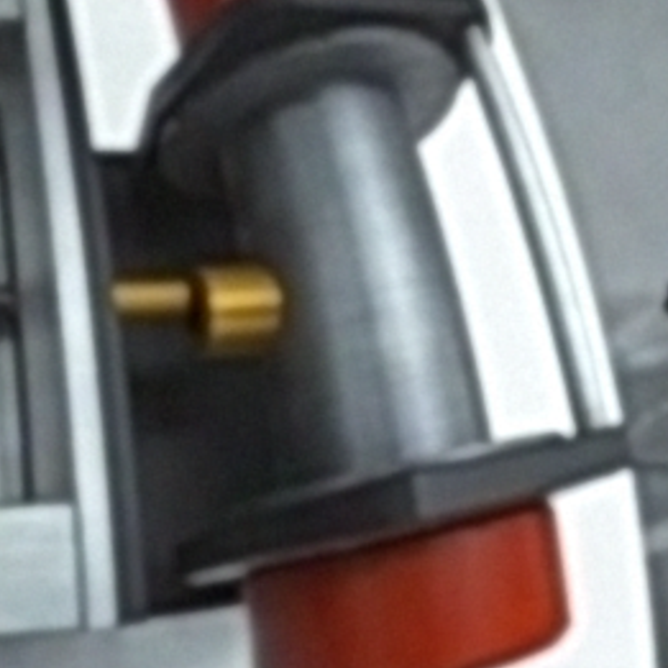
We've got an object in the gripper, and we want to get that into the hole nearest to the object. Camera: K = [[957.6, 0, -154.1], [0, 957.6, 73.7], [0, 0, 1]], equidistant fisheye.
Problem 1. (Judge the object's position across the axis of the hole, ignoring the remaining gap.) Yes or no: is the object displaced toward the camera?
No

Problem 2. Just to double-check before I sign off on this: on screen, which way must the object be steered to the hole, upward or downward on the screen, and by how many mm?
Downward, 4 mm

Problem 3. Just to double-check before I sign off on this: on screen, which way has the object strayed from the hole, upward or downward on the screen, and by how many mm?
Upward, 4 mm
